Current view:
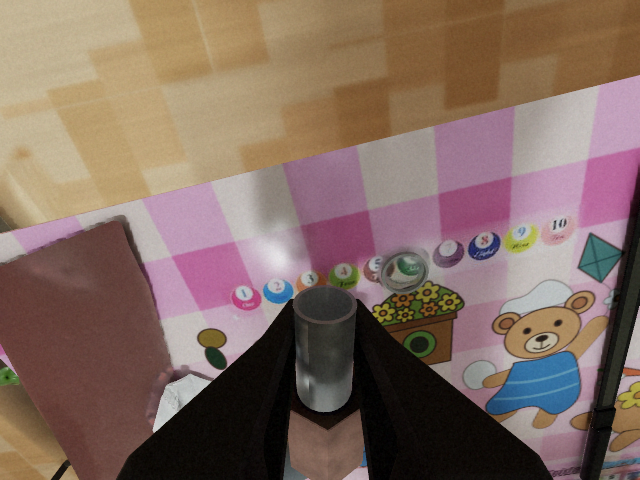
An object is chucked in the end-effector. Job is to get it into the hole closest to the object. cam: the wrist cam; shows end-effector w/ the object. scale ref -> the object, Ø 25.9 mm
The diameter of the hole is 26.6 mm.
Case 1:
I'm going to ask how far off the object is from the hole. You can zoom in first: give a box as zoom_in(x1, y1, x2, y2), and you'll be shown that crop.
zoom_in(210, 260, 430, 480)
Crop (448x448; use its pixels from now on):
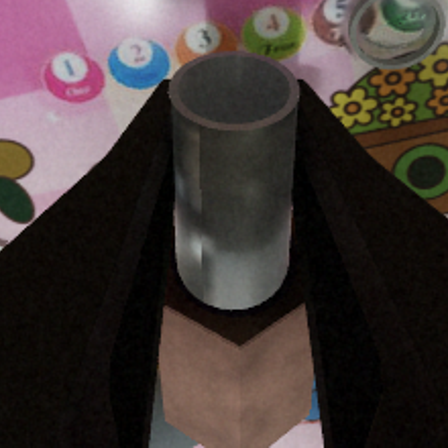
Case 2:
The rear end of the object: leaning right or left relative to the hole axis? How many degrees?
Right, 0.8°
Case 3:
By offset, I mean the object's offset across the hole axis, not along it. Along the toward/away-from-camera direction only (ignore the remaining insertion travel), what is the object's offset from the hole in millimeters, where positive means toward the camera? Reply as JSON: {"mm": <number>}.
{"mm": 3.1}
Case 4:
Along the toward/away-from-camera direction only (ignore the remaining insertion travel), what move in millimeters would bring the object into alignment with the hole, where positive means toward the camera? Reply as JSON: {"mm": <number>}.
{"mm": -3.1}
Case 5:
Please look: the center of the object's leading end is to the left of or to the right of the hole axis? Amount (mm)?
Left, 0.5 mm
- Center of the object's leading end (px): [232, 254]
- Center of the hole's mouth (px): [234, 252]
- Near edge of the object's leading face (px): [232, 309]
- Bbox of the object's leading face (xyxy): [176, 208, 288, 309]
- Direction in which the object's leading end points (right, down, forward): [0.00, 0.92, 0.38]
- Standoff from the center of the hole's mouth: 3.4 mm
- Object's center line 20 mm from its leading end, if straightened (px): [231, 190]
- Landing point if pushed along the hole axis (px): [232, 264]
